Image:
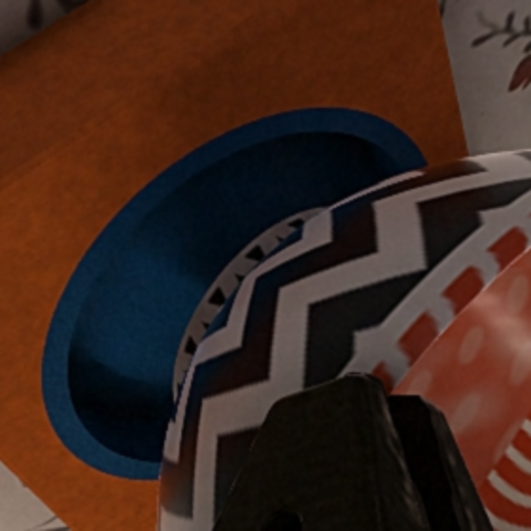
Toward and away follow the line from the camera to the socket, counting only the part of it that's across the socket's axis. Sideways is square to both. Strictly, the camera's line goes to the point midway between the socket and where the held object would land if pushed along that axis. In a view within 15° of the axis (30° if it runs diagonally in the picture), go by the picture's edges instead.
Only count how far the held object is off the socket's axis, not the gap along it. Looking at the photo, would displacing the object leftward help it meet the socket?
Yes

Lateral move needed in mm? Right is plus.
-1.1 mm

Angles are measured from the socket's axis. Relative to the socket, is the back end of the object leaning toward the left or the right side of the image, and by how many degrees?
Toward the right side, 8.6 degrees
